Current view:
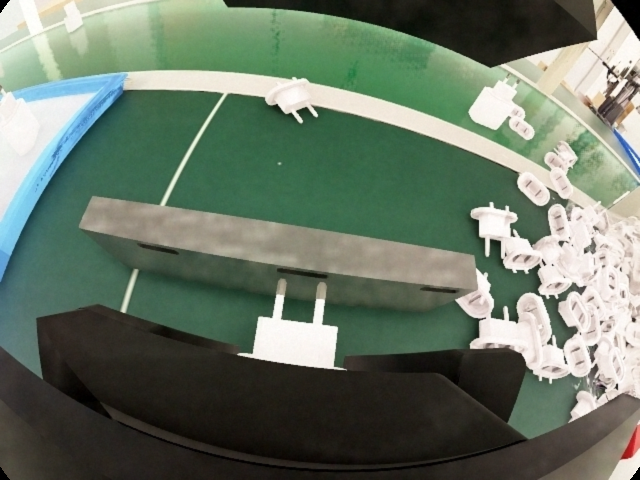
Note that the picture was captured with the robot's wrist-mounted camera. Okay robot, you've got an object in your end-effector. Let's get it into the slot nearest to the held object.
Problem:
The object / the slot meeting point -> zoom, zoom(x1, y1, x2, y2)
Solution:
zoom(260, 250, 400, 390)
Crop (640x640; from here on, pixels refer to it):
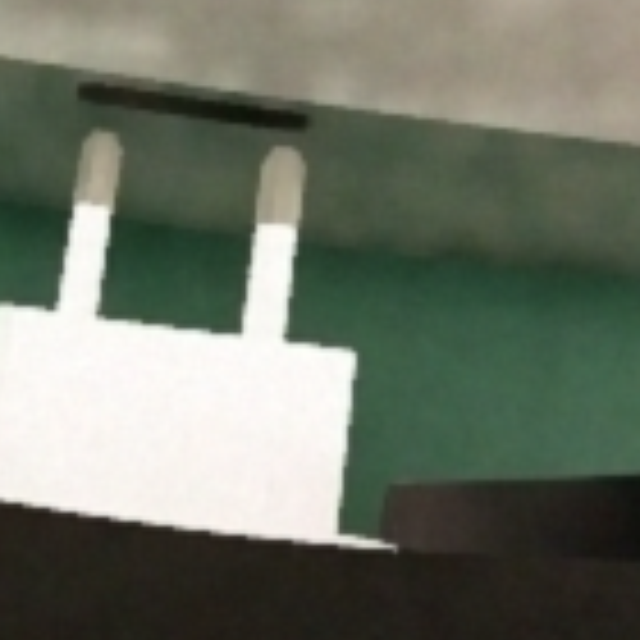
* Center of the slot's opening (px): (193, 107)
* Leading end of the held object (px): (193, 141)
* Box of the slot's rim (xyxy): [69, 83, 315, 130]
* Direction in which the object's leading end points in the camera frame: [0.12, -0.93, 0.34]
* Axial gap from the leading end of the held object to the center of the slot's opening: 3.3 mm
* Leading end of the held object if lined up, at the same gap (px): (189, 140)
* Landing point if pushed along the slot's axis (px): (197, 108)
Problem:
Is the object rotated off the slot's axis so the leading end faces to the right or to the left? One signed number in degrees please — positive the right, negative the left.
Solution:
1
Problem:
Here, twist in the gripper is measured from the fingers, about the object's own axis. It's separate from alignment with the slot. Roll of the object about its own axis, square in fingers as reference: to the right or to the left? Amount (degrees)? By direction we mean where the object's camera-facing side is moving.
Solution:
18° left
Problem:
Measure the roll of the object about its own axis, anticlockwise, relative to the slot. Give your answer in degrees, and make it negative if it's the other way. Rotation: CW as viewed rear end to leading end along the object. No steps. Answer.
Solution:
19
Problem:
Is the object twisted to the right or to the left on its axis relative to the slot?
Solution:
Left
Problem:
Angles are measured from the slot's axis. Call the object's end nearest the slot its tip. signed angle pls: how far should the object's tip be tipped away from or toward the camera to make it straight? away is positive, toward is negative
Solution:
+6°
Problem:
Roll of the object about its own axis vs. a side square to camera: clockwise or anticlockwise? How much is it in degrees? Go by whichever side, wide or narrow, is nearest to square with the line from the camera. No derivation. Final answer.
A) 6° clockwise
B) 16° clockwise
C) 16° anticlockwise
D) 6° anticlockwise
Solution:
C
